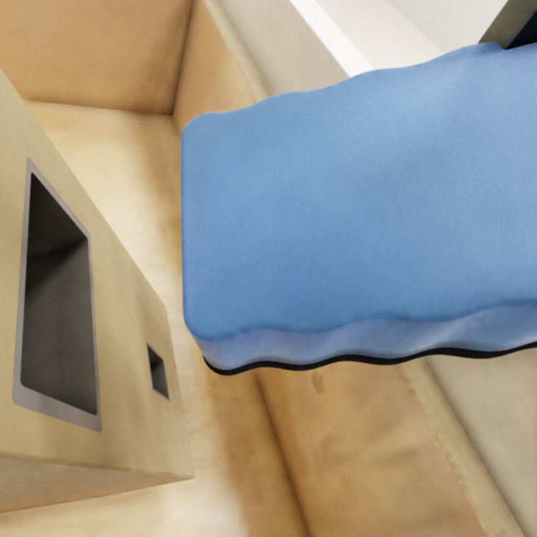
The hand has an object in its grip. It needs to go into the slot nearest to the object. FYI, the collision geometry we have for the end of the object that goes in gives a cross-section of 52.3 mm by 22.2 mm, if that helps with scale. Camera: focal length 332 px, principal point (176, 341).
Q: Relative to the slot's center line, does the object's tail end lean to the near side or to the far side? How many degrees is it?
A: Near side, 5 degrees
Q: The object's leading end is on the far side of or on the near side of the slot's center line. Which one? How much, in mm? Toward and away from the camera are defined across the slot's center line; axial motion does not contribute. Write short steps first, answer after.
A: Leading end at (190, 249), slot at (63, 290)
Gap along the axis ≈ 31.3 mm
Pushed straight in, it lands at (65, 292)
Its miss has a component of 0.6 px to the far side
Scale that way ≈ 1.96 px/mm
Offset = 0.6 / 1.96 = 0.3 mm
=> Far side, 0.3 mm
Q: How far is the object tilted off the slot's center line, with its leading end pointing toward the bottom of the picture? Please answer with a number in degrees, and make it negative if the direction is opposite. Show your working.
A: Leading end at (190, 249)
50 mm back along its center line: (457, 206)
If it were straight, that would be at (443, 161)
The difference has a component of 47.4 px toward the bottom of the picture
At about 5.61 px/mm, that's 47.4 / 5.61 = 8.4 mm
Its tail end leans asin(8.4 / 50) = 10° that way, so its leading end points toward the top of the picture
=> -10
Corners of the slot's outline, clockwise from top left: (31, 169), (87, 238), (97, 416), (19, 387)
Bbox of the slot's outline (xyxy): [19, 169, 97, 416]
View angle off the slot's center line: 63 degrees
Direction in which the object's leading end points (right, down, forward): [-0.97, 0.09, 0.23]
